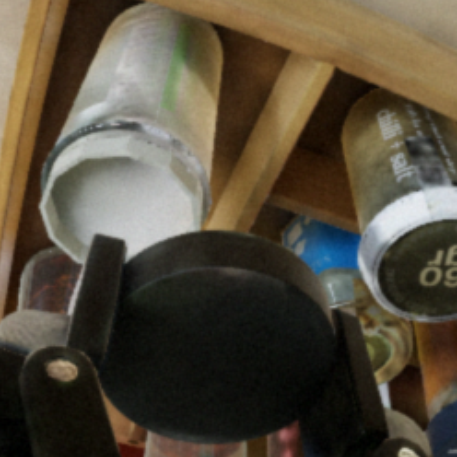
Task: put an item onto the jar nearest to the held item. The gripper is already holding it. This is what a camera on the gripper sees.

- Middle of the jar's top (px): (119, 218)
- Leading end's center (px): (215, 328)
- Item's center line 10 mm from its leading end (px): (216, 360)
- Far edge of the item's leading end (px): (197, 406)
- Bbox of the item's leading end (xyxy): [99, 229, 330, 407]
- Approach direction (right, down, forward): [0.05, -0.76, 0.65]
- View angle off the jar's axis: 41°
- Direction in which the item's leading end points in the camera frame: [-0.02, -0.67, 0.75]
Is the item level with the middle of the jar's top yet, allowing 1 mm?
No
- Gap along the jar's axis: 43.3 mm
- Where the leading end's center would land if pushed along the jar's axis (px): (223, 203)
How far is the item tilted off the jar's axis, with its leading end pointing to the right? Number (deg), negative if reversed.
-3
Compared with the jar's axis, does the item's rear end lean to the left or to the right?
Right
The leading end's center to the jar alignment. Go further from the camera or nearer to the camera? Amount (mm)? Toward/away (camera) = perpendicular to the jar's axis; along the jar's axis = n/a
Further, 10.6 mm
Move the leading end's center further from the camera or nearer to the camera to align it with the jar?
Further
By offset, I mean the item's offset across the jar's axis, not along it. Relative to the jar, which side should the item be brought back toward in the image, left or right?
Left
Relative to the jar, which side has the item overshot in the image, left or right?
Right
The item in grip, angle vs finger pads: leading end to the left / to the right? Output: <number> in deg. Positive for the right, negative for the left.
-1
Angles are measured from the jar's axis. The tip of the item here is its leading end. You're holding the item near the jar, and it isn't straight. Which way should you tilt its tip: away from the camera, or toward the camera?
toward
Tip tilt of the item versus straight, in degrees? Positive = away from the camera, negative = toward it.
+8°
